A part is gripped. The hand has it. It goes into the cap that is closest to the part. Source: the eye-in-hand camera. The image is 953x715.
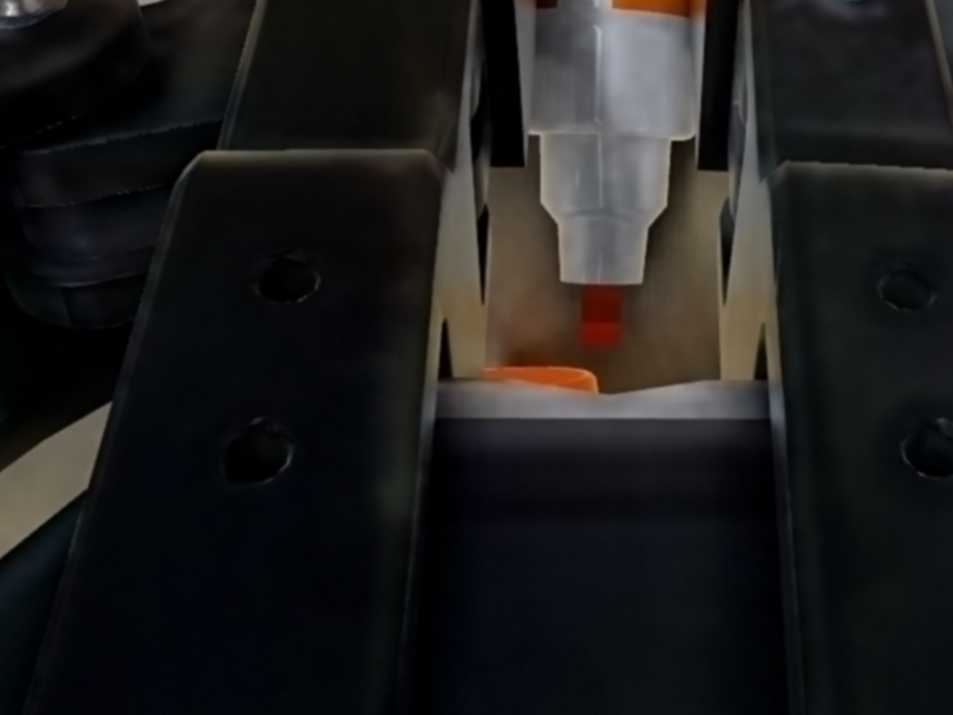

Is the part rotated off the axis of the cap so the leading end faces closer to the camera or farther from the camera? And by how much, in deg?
farther, 1°

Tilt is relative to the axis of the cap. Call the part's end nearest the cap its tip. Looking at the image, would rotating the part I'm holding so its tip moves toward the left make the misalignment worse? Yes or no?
Yes

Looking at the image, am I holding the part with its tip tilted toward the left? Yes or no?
Yes

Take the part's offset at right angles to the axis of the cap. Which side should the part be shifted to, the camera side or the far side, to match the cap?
The camera side, 1.4 mm.
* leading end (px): (599, 346)
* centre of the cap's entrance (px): (510, 377)
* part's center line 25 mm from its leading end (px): (608, 70)
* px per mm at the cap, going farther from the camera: 1.5
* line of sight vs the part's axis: 83°
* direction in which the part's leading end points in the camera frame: [-0.04, 1.00, 0.02]
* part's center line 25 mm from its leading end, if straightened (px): (593, 70)
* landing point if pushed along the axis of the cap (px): (599, 371)
